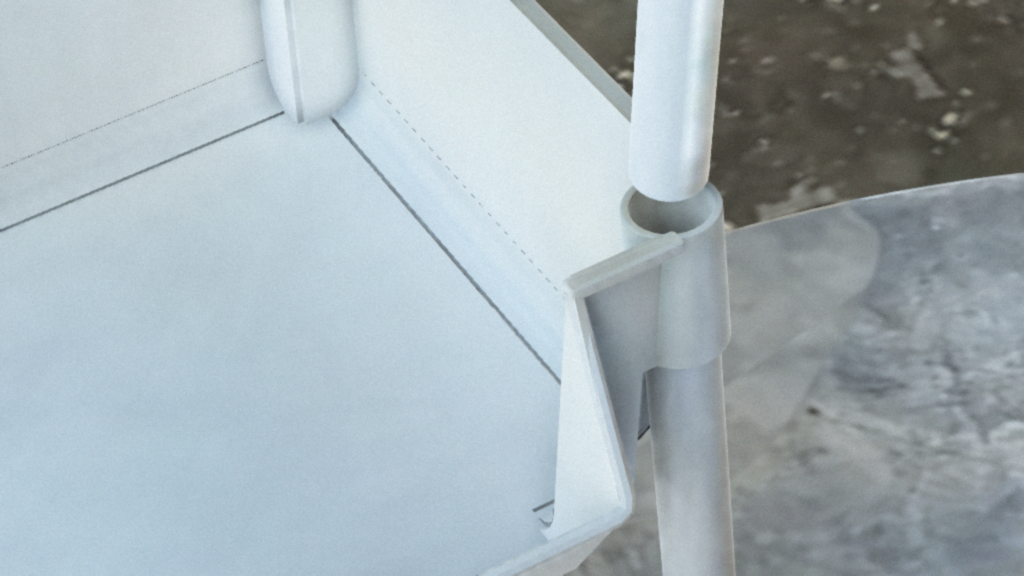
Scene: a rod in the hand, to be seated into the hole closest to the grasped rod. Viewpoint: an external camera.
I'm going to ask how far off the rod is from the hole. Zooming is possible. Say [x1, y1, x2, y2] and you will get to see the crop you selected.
[460, 20, 800, 360]
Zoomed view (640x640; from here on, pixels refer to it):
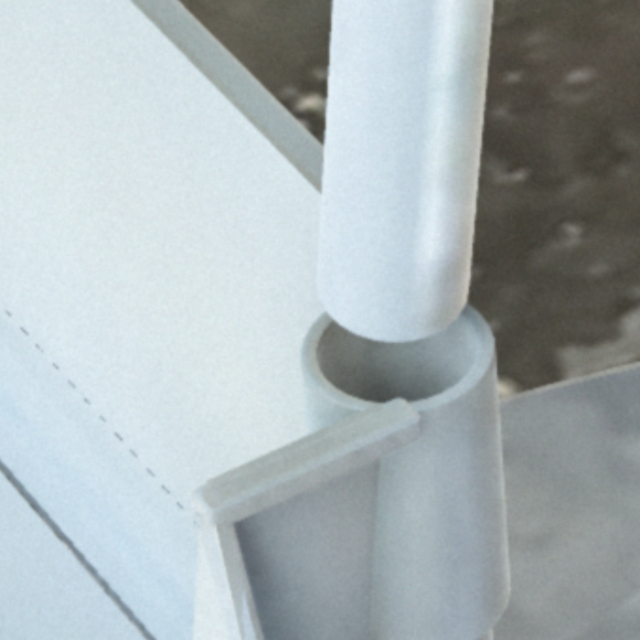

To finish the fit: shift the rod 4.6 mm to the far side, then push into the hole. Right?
No. That move goes the wrong way. Swing the rod's back end 6° left and 6° to the far side, pivoting on its leading end. Shift the rod 4.6 mm to the near side. Then slide it straight in.

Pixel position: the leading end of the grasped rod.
(392, 288)

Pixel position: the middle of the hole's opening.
(397, 348)

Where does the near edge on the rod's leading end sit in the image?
(395, 344)

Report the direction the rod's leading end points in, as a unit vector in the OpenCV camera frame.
[-0.01, 0.66, 0.75]

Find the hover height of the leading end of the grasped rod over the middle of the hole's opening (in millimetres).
3.6

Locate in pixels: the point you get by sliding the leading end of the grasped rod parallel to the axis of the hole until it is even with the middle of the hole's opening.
(394, 317)

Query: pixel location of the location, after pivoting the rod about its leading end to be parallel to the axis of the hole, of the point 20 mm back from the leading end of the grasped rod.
(379, 122)

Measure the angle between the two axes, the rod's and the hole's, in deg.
9
